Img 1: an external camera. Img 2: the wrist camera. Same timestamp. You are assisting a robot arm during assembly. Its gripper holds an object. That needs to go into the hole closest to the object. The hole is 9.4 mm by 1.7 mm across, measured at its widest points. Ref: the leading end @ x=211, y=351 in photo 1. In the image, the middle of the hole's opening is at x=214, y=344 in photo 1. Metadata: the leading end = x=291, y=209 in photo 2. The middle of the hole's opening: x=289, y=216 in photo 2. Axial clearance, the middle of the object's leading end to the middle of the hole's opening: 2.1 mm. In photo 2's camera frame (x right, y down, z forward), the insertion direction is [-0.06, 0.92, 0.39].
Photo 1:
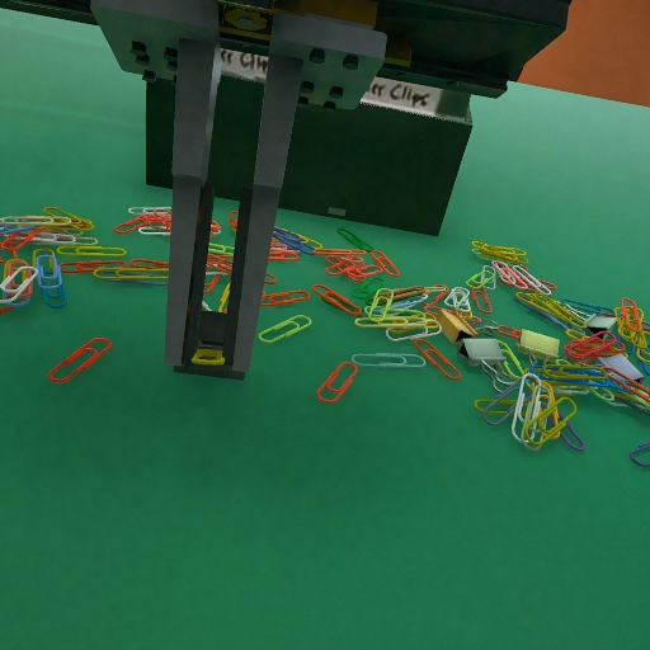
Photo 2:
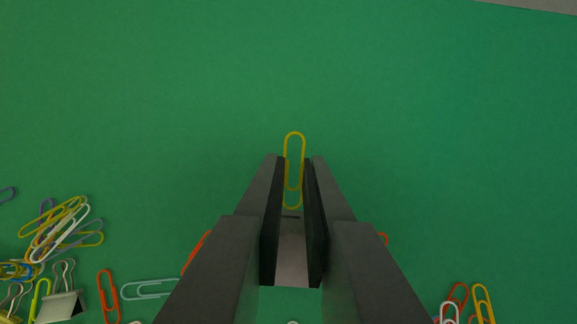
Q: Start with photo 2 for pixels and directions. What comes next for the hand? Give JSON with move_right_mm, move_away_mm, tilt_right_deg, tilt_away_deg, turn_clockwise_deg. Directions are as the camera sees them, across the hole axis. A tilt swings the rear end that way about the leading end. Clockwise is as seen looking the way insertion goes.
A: {"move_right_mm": -0.5, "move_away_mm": -2.0, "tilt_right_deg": 0, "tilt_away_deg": -1, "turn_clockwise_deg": 3}
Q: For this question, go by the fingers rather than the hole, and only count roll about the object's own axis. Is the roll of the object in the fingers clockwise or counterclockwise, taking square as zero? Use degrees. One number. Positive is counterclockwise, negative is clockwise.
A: 2
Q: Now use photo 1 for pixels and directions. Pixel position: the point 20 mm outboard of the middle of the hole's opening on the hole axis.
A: x=211, y=348
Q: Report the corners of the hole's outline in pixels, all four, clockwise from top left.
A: x=199, y=339, x=231, y=343, x=230, y=349, x=198, y=345
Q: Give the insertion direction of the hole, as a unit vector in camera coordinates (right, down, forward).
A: [-0.15, -0.01, 0.99]
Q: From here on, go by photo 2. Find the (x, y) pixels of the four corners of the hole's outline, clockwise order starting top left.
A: x=278, y=214, x=300, y=216, x=300, y=219, x=277, y=217
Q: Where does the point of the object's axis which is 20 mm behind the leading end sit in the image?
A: x=294, y=164
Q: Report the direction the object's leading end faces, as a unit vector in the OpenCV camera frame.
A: [-0.06, 0.93, 0.37]
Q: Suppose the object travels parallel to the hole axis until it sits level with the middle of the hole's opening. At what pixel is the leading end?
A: x=290, y=214
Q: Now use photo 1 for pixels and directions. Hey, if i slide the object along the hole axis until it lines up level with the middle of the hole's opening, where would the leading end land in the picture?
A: x=212, y=351
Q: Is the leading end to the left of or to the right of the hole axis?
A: left
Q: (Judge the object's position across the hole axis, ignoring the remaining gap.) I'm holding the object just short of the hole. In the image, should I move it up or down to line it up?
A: up
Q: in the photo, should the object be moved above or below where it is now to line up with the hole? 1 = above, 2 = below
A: 1
